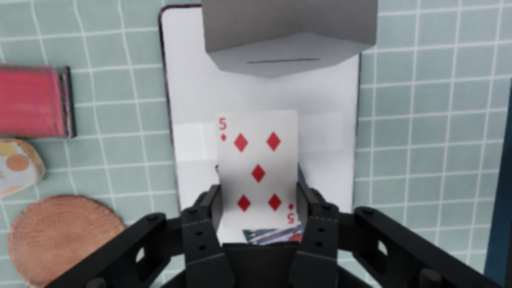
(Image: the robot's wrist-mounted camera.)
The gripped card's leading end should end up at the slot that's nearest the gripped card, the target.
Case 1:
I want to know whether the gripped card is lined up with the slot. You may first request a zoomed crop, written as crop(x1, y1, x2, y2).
crop(130, 30, 380, 280)
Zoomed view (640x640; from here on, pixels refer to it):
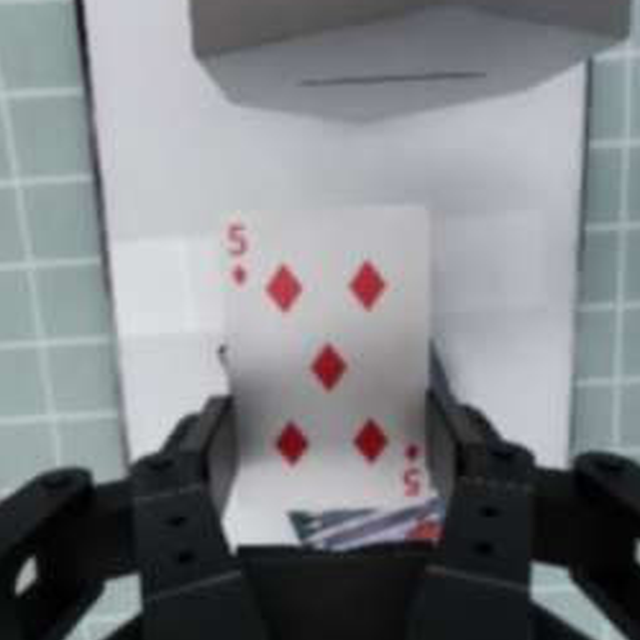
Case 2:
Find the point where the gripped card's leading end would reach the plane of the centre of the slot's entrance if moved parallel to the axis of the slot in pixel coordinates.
(315, 65)
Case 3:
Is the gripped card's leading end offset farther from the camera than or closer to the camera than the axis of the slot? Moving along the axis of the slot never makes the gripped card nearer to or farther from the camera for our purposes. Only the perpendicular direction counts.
closer
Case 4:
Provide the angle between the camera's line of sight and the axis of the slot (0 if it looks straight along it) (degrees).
78
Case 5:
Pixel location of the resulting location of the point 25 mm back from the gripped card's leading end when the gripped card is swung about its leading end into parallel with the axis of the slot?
(327, 302)
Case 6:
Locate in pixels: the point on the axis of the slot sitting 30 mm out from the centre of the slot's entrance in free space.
(396, 187)
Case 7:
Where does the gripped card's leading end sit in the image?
(322, 207)
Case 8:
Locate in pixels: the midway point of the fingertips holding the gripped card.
(330, 428)
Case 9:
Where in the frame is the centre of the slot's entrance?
(393, 78)
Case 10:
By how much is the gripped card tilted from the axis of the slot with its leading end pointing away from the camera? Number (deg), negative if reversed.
-1
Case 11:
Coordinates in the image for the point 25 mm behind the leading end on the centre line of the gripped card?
(326, 302)
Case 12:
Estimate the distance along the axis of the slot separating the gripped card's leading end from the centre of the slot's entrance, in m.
0.0346
